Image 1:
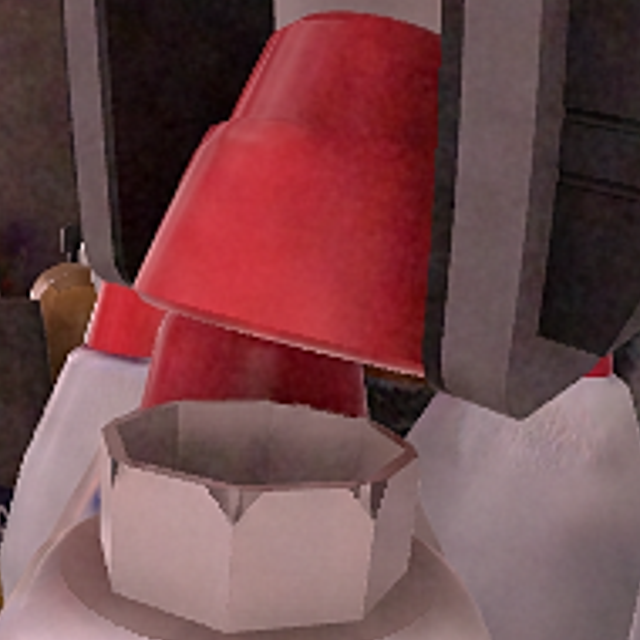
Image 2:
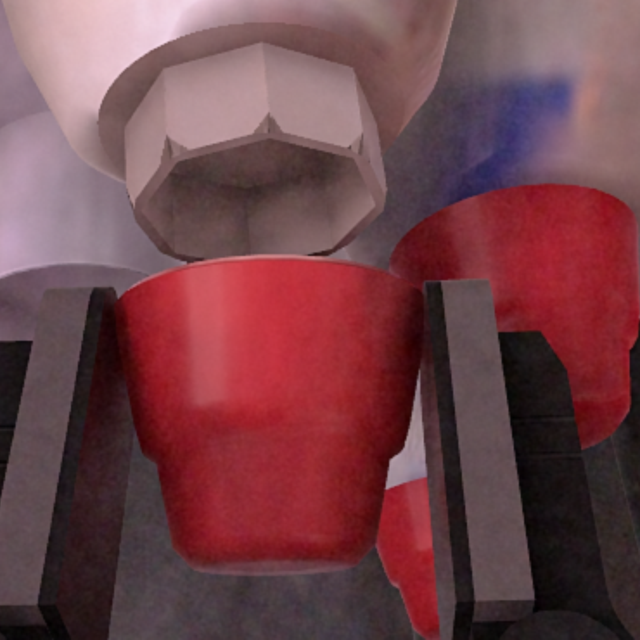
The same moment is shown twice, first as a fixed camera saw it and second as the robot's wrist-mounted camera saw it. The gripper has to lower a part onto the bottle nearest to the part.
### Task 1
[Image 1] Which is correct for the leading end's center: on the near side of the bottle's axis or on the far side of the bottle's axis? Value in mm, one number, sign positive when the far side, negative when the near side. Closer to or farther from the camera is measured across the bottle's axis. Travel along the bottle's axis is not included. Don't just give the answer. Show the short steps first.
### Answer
Image 1: leading end at (319, 336), bottle at (257, 436)
Image 2: leading end at (271, 306), bottle at (260, 207)
Let g be the gap along the axis, d the offset away from image 1's camera, and s the offset to the right in image 1
s ≈ 5.0 mm
In image 1 it looks 9.5 mm out along the axis: 0.96 g + 0.28 d - 0.01 s = 9.5
In image 2 it looks 0.2 mm across the axis (right is positive): 0.66 d - 0.75 s = 0.2
Solving: g = 8.2 mm, d = 6.0 mm
Answer: 6.0
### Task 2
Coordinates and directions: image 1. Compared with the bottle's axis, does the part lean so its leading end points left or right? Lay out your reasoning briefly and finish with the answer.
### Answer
Leading end at (319, 336)
20 mm back along its center line: (369, 127)
If it were straight, that would be at (332, 119)
The difference has a component of 38.2 px right
At about 11.19 px/mm, that's 38.2 / 11.19 = 3.4 mm
Its rear end leans asin(3.4 / 20) = 10° that way, so its leading end points left
Answer: left
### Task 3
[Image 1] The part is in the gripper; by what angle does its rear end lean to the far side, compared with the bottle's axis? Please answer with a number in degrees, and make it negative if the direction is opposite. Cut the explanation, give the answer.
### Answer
5
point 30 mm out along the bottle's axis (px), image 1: (274, 86)
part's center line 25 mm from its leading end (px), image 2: (274, 535)
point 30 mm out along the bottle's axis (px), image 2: (284, 467)
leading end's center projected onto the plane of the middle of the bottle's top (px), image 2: (265, 243)
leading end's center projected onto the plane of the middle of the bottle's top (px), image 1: (313, 422)
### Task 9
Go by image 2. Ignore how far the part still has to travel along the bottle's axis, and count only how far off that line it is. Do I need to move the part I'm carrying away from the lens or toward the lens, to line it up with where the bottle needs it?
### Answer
I need to move it toward the lens.
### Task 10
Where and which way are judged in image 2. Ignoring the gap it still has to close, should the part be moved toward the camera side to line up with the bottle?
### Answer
Yes
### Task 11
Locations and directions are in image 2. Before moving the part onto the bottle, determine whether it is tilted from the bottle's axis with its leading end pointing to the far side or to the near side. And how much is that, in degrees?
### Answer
near side, 10 degrees
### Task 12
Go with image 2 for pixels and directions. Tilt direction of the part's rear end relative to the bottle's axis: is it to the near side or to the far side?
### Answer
far side
